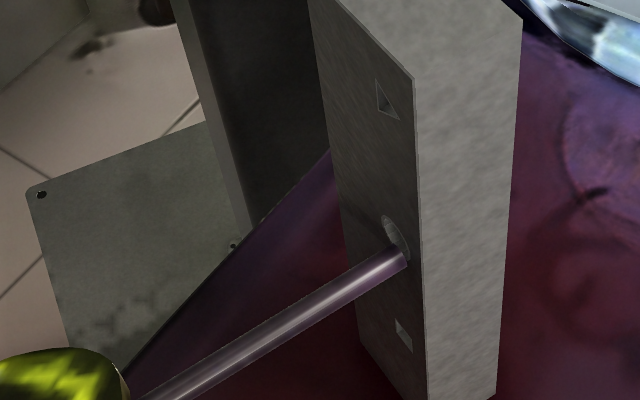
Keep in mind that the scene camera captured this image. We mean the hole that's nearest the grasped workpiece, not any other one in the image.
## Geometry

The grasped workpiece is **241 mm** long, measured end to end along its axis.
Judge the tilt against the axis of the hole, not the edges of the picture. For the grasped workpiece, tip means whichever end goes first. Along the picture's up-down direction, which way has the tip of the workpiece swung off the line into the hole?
Upward
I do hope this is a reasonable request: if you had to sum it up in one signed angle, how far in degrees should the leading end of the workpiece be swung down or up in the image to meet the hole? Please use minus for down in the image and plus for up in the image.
-3°
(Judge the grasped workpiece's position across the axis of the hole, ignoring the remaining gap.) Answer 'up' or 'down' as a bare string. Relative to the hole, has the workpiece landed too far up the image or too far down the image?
down
